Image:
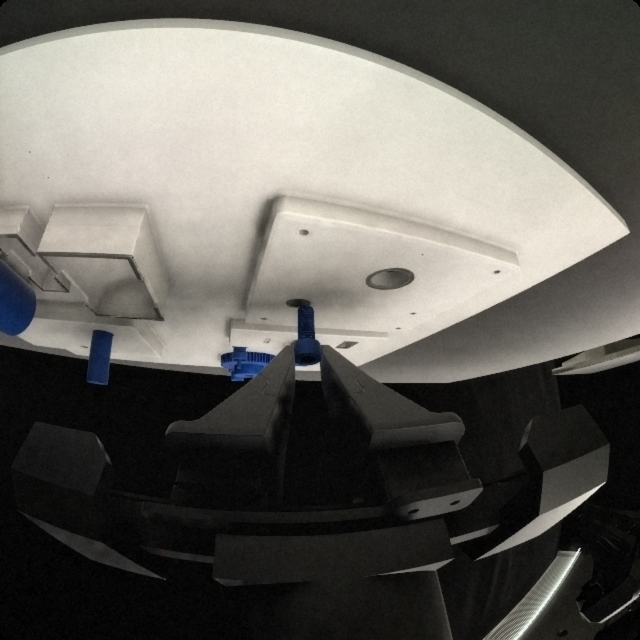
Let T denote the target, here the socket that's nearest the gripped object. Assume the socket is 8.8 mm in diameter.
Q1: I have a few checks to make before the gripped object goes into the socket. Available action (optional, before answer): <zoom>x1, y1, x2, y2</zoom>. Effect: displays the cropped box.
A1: <zoom>240, 270, 340, 370</zoom>
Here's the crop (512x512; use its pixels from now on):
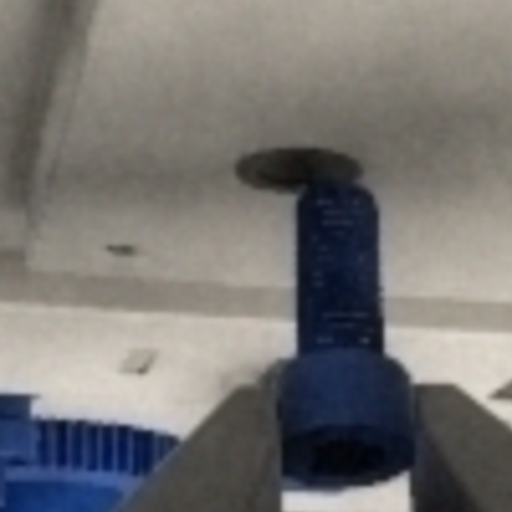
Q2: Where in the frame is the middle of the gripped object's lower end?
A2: (336, 204)
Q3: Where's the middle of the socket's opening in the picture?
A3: (298, 171)
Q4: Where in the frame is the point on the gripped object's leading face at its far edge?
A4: (336, 229)
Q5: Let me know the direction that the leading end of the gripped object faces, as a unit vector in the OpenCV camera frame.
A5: [-0.06, -0.82, 0.57]
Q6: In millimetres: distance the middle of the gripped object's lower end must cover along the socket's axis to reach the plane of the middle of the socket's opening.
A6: 3.5 mm
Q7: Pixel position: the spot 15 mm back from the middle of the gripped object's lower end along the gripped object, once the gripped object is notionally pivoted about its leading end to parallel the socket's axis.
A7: (338, 352)
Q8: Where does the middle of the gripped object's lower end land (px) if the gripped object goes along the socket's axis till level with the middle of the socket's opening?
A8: (335, 171)
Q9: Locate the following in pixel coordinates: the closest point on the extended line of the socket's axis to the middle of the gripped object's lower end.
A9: (298, 204)
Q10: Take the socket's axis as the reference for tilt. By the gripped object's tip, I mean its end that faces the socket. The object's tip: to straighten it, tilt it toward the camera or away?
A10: Toward, by 16.5°.
